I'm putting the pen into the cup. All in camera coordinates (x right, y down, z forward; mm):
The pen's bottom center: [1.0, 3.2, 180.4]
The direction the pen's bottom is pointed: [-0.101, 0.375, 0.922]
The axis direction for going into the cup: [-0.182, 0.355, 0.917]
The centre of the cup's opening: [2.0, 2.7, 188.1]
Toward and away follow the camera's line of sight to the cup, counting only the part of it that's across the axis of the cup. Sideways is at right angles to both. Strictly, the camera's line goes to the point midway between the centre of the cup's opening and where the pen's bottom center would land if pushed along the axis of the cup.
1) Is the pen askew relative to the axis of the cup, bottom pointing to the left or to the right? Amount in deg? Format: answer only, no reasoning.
Right, 5°

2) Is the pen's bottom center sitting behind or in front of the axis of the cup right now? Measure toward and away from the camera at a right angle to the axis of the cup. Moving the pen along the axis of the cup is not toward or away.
In front

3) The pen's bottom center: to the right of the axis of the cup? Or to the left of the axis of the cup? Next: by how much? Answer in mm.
Left, 0.5 mm
